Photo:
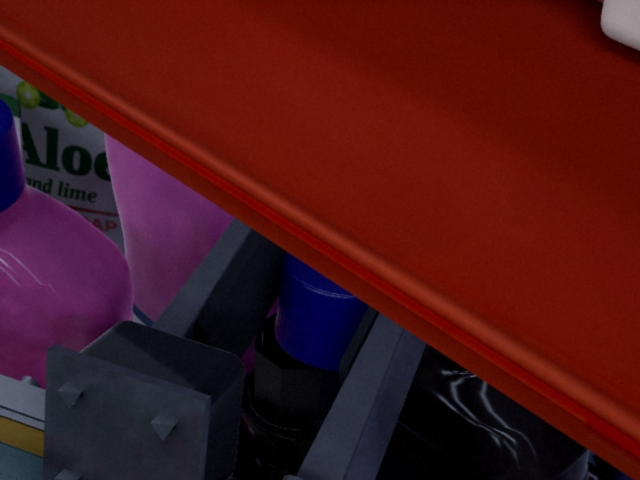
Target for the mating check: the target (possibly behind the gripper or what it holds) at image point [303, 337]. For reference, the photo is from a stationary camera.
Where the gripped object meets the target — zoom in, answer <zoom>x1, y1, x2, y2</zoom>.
<zoom>230, 200, 500, 470</zoom>
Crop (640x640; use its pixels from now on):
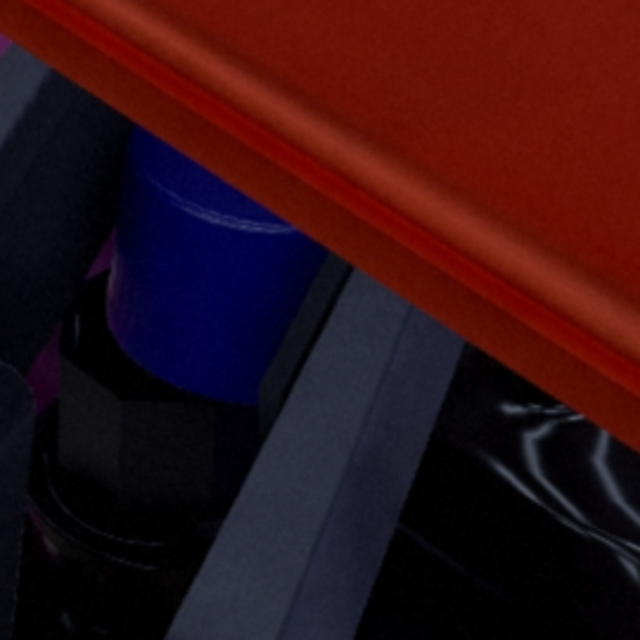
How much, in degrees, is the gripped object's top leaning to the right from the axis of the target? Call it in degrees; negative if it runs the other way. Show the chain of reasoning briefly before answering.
Bottom at (255, 318)
10 mm back along its center line: (264, 230)
If it were straight, that would be at (259, 237)
The difference has a component of 4.4 px to the right
At about 10.71 px/mm, that's 4.4 / 10.71 = 0.4 mm
Its top leans asin(0.4 / 10) = 2° that way, so its bottom points to the left
Answer: 2
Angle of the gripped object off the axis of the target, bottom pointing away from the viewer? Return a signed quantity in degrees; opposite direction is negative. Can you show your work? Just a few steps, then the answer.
Bottom at (255, 318)
10 mm back along its center line: (264, 230)
If it were straight, that would be at (259, 237)
The difference has a component of 7.4 px away from the viewer
At about 6.76 px/mm, that's 7.4 / 6.76 = 1.1 mm
Its top leans asin(1.1 / 10) = 6° that way, so its bottom points toward the viewer
Answer: -6
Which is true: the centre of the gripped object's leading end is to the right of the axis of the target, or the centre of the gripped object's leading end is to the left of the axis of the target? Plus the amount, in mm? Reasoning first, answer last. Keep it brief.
Bottom at (255, 318), target at (173, 326)
Gap along the axis ≈ 4.2 mm
Pushed straight on, it lands at (253, 351)
Its miss has a component of 80.9 px to the right
Scale that way ≈ 10.38 px/mm
Offset = 80.9 / 10.38 = 7.8 mm
Answer: 7.8 mm right
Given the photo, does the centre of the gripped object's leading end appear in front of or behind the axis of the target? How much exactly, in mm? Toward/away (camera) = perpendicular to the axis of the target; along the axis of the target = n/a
3.2 mm in front
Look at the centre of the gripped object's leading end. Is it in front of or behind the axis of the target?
in front
